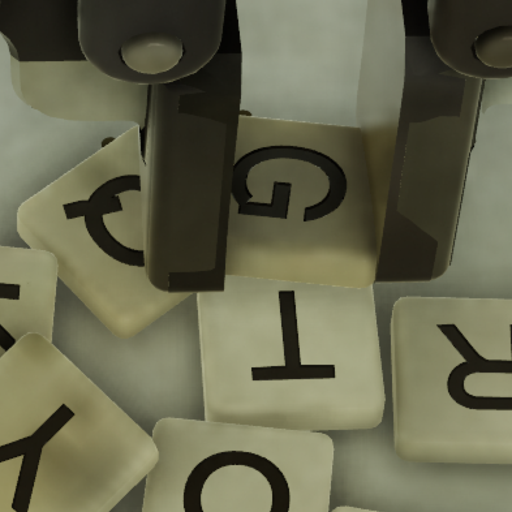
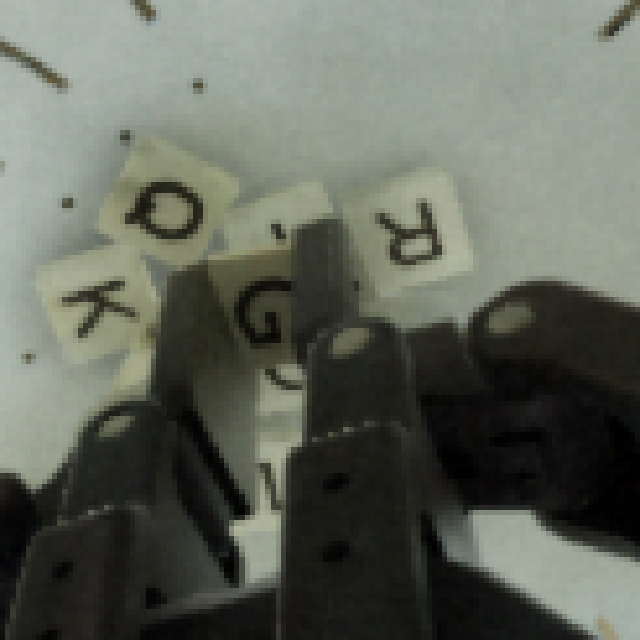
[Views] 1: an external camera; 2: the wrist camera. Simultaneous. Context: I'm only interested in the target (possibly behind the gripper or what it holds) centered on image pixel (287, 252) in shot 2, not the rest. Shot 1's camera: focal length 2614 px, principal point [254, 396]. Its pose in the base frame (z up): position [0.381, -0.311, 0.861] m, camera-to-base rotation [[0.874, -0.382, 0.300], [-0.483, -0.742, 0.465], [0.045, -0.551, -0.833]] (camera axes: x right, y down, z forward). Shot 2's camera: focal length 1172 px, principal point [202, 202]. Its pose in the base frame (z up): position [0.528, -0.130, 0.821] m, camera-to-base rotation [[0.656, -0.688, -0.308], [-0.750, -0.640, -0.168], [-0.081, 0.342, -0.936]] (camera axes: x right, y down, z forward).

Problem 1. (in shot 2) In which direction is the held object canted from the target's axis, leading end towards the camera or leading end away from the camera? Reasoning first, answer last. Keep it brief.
If it were straight, the held object would be seen about 25° from end-on
It's seen about 18° from end-on
Its tail end leans 25 - 18 = 7° towards the camera, so its leading end points away from the camera
Answer: Away

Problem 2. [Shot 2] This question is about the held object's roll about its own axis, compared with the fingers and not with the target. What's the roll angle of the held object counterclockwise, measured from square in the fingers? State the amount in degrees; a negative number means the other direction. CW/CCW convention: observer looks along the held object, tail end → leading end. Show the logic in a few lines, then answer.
Across its leading end, its midline runs from [217, 311] to [335, 290]
Square in the fingers, that would run from [220, 320] to [332, 280]
So it's rolled about 10° clockwise
Answer: -10

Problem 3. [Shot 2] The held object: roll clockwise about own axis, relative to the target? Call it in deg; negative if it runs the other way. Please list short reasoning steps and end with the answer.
Across its leading end, its midline runs from [217, 311] to [335, 290]
Matched to the target, that would run from [220, 320] to [332, 280]
So it's rolled about 10° clockwise
Answer: 10

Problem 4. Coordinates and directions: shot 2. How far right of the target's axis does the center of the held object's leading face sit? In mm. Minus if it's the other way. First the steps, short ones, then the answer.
Leading end at [276, 301], target at [287, 252]
Gap along the axis ≈ 20.0 mm
Pushed straight on, it lands at [278, 252]
Its miss has a component of 9.0 px left
Scale that way ≈ 5.83 px/mm
Offset = 9.0 / 5.83 = 1.5 mm
Answer: -1.5

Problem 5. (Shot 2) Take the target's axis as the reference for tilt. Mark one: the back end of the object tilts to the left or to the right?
left

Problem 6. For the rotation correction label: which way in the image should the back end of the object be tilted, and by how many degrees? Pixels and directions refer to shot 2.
Right, 3°

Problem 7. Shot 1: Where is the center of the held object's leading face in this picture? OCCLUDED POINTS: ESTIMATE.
[287, 215]

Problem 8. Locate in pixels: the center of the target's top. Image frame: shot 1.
[290, 335]

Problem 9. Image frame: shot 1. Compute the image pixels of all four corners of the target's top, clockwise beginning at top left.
[196, 265], [371, 260], [388, 407], [206, 412]

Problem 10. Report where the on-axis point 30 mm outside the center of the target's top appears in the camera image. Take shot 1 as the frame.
[308, 157]

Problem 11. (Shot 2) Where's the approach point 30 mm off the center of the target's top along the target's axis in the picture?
[285, 329]

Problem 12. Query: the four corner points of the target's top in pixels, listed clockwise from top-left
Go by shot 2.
[215, 223], [318, 184], [359, 281], [258, 317]

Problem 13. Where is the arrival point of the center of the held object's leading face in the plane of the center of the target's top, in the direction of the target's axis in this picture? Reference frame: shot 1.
[277, 330]

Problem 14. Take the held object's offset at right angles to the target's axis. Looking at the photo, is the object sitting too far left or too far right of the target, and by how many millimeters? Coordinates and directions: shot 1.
Too far left, 1.5 mm

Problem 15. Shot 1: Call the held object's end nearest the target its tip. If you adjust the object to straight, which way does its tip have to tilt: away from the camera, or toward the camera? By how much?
Away from the camera, 8 degrees
